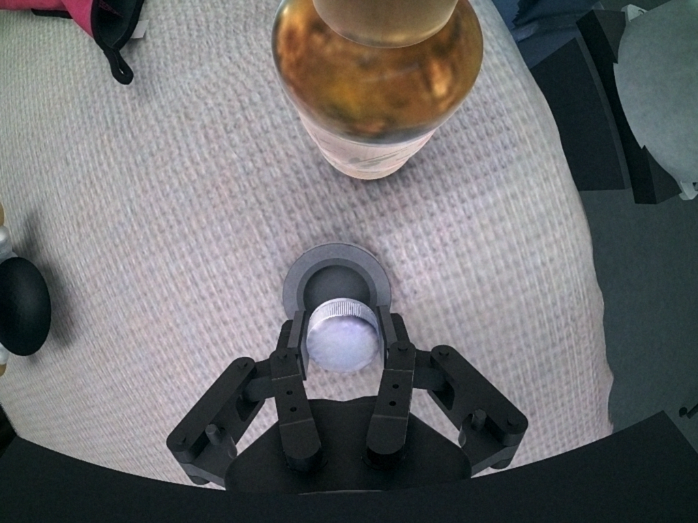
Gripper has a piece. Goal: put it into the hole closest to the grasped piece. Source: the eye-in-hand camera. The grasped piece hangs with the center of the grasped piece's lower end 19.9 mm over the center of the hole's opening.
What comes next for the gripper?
Tilt the piece's tail end 13° nearer to the camera, pivoting on its leading end. Shift the piece 5 mm to the left and 12 mm nearer to the camera. Then push it straight in.

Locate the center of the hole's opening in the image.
(336, 298)

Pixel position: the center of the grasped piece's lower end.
(343, 328)

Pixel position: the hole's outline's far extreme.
(334, 329)

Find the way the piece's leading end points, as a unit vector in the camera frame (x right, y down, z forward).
[-0.01, -0.37, 0.93]

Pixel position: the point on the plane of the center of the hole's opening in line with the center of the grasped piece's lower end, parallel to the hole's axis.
(343, 317)

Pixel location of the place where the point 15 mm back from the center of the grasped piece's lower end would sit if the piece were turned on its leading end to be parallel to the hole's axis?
(342, 338)
